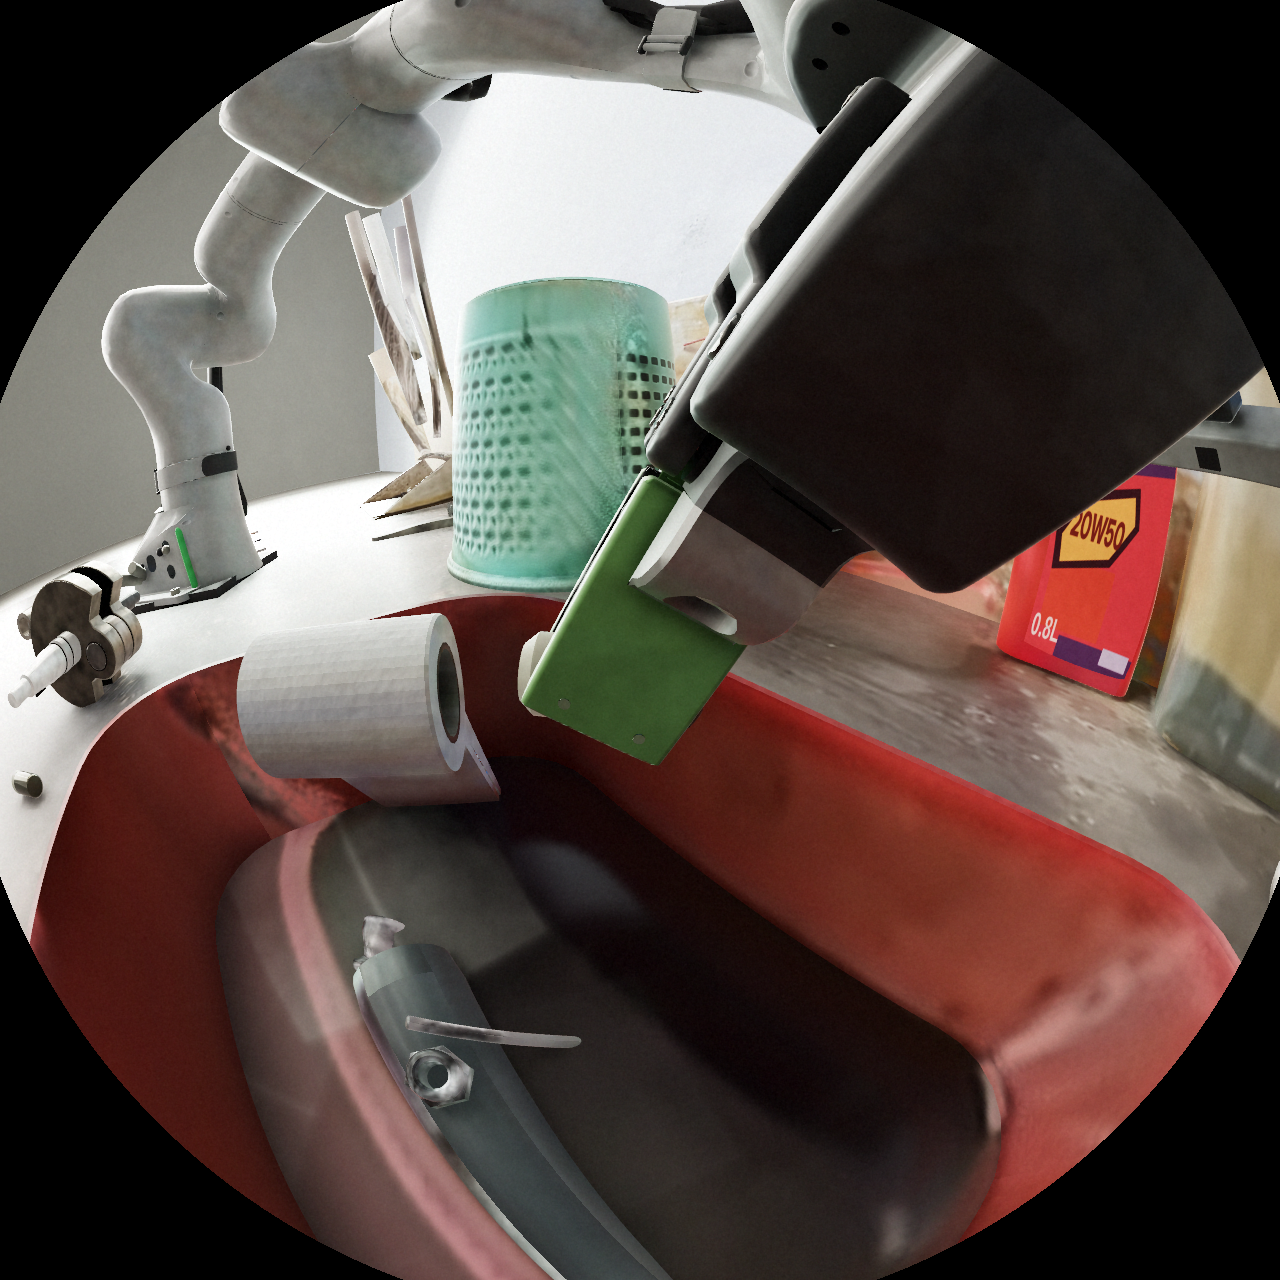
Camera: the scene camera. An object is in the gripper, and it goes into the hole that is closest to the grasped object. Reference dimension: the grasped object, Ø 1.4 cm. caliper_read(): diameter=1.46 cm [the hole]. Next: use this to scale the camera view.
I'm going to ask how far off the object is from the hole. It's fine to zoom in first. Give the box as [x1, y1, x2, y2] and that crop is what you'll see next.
[380, 570, 580, 770]
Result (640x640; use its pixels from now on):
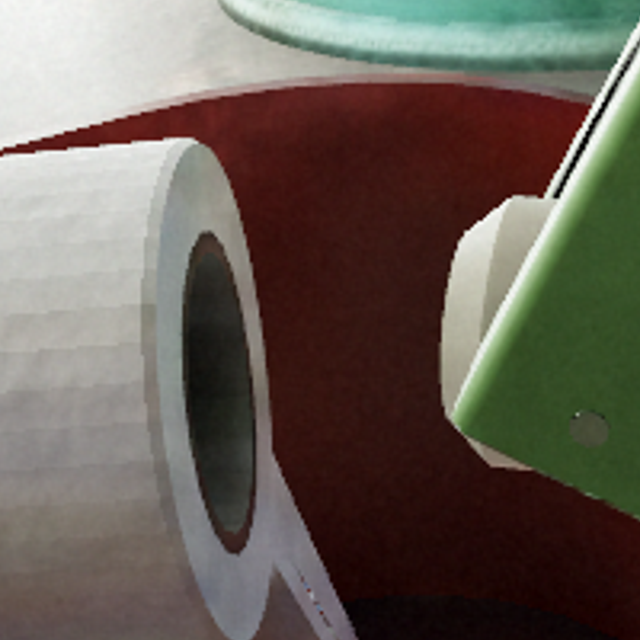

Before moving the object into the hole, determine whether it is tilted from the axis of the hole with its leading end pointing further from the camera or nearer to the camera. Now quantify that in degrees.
7.6 deg further

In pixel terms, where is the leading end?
(461, 326)

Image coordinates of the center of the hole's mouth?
(222, 392)

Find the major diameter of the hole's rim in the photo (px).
280

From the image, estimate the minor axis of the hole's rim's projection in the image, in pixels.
60

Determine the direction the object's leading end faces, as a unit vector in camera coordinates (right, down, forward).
[-0.99, -0.09, -0.05]

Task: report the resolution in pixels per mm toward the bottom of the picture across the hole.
19.1

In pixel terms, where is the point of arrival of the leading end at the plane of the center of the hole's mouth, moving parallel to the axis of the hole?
(220, 346)

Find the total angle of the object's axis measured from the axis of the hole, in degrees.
13.2
